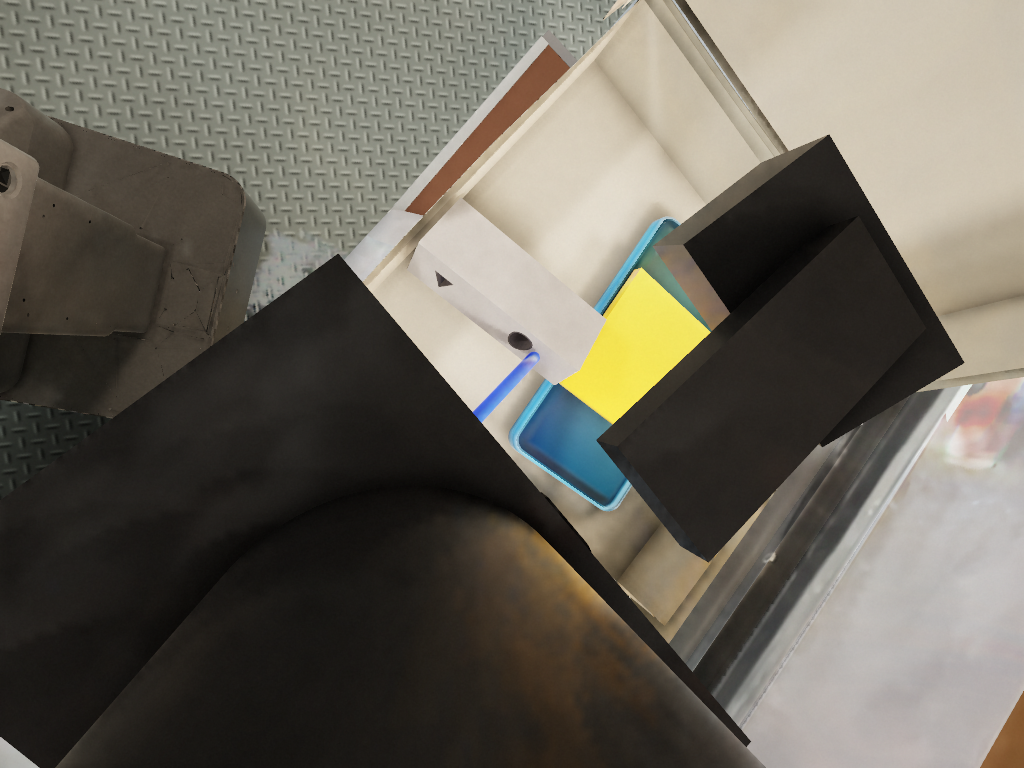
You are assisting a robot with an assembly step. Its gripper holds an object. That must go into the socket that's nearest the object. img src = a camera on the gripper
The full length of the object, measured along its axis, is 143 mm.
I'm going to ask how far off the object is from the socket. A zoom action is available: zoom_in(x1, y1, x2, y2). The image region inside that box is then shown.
zoom_in(490, 320, 600, 430)
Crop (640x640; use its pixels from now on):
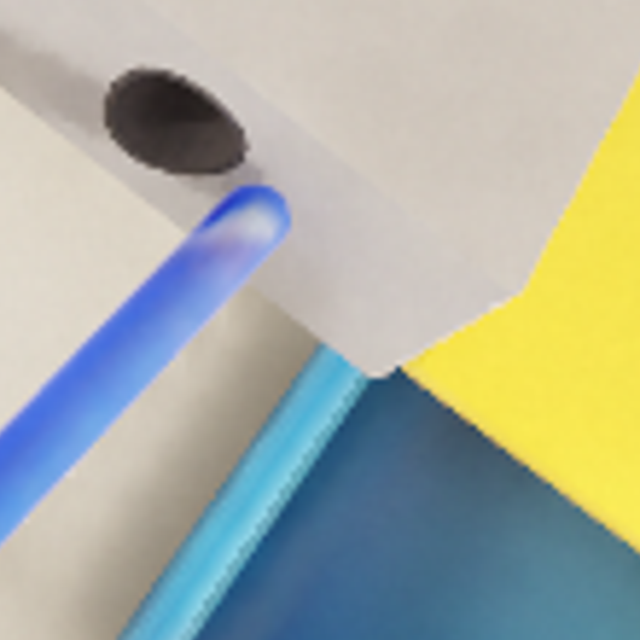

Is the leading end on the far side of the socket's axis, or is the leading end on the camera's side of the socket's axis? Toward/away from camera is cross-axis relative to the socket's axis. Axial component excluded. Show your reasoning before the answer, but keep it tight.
Leading end at (265, 203), socket at (171, 127)
Gap along the axis ≈ 0.5 mm
Pushed straight in, it lands at (268, 199)
Its miss has a component of 8.7 px away from the camera
Scale that way ≈ 6.96 px/mm
Offset = 8.7 / 6.96 = 1.2 mm
Final answer: far side

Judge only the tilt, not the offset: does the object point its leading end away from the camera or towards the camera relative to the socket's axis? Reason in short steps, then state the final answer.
If it were straight, the object would be seen about 56° from end-on
It's seen about 48° from end-on
Its back end leans 56 - 48 = 8° towards the camera, so its leading end points away from the camera
Final answer: away

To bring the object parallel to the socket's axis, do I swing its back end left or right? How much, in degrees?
9° right
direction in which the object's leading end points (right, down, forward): [0.54, -0.58, 0.61]
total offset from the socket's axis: 9.8 mm
